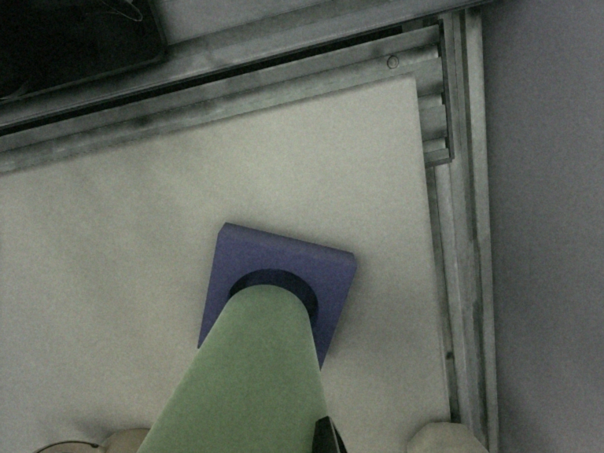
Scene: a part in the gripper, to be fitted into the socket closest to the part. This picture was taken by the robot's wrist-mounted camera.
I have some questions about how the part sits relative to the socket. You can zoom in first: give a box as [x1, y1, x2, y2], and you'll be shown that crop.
[120, 163, 410, 453]
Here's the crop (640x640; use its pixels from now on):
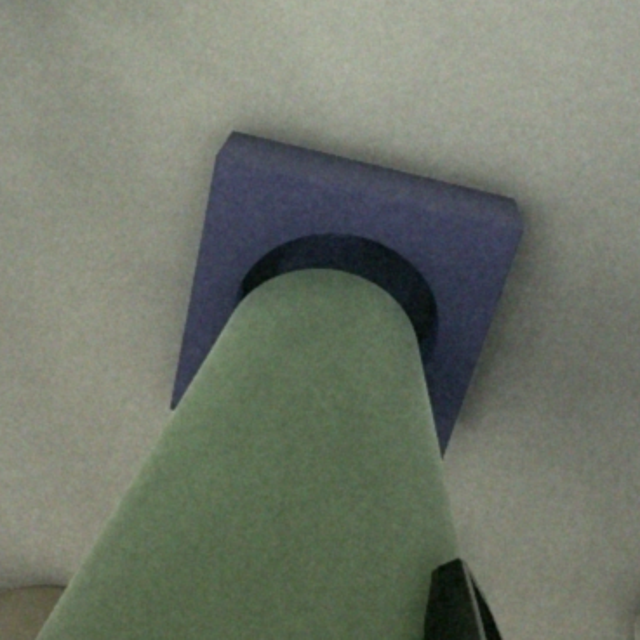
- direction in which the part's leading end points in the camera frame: [0.01, -0.35, 0.94]
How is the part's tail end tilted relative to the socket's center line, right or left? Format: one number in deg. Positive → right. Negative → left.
0
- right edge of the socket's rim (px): [437, 341]
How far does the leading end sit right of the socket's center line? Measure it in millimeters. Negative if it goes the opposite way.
-3.0
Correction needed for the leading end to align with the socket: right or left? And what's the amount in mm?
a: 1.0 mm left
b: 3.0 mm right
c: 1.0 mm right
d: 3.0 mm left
b
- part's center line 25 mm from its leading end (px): [312, 402]
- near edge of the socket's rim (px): [351, 234]
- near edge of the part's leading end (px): [335, 267]
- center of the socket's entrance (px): [335, 325]
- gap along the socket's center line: 9.9 mm
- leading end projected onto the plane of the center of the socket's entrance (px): [325, 330]
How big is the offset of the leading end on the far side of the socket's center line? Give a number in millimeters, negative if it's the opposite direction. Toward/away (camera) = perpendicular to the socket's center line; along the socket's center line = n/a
2.8
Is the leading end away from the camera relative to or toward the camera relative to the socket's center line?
away
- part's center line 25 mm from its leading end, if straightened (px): [312, 402]
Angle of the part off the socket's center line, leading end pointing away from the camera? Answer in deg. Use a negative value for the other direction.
0
